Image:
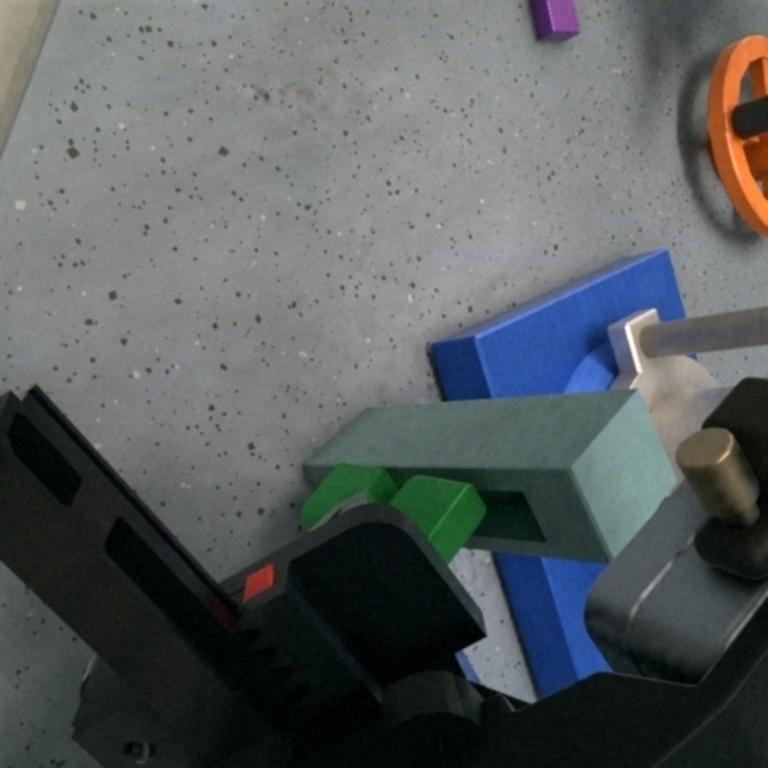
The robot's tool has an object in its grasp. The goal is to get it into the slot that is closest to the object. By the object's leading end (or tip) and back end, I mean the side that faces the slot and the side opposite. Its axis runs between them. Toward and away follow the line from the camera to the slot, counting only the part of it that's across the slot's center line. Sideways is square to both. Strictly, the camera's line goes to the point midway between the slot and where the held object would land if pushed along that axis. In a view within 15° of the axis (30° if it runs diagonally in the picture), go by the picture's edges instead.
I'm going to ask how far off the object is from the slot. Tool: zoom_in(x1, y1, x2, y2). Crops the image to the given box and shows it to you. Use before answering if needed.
zoom_in(190, 300, 550, 660)
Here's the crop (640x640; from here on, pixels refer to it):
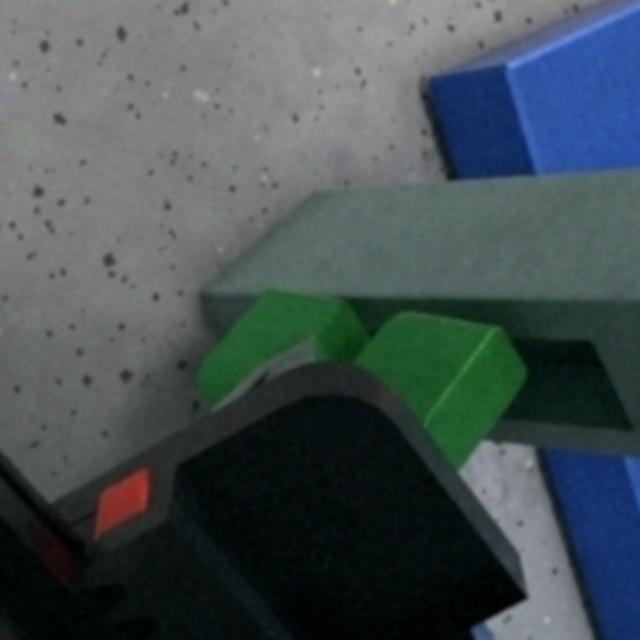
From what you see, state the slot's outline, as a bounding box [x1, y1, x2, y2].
[330, 329, 636, 432]
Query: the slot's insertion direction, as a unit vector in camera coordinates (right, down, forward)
[0.63, -0.53, 0.57]
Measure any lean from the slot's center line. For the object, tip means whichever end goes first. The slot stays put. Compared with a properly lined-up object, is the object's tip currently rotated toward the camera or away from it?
The tip is rotated 7° toward the camera.
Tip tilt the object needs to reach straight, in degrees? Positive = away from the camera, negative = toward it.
+7°
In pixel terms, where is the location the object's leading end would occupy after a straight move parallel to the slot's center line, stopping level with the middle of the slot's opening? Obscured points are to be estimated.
(402, 315)
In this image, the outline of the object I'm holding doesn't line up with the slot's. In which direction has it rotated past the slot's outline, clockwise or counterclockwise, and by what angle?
Clockwise, 6°.
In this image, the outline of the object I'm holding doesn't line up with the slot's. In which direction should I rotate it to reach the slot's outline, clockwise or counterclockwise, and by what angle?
Counterclockwise, 6°.
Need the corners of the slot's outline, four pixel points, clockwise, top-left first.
(330, 329), (591, 340), (636, 432), (372, 406)
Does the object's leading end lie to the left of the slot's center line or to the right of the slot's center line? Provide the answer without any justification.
Left
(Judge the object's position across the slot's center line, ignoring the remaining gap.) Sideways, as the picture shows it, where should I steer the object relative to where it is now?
Further right
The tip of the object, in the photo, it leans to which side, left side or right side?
left
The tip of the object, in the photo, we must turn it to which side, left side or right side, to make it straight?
right
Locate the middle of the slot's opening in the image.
(470, 376)
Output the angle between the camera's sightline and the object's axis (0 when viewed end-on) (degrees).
66°
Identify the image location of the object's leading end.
(391, 325)
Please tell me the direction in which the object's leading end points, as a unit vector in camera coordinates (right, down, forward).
[0.59, -0.66, 0.47]
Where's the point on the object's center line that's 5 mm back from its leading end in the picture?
(371, 351)
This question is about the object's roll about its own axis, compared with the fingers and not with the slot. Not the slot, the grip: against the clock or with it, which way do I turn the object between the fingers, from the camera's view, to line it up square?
against
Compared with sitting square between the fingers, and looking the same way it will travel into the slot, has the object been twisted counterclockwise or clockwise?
clockwise
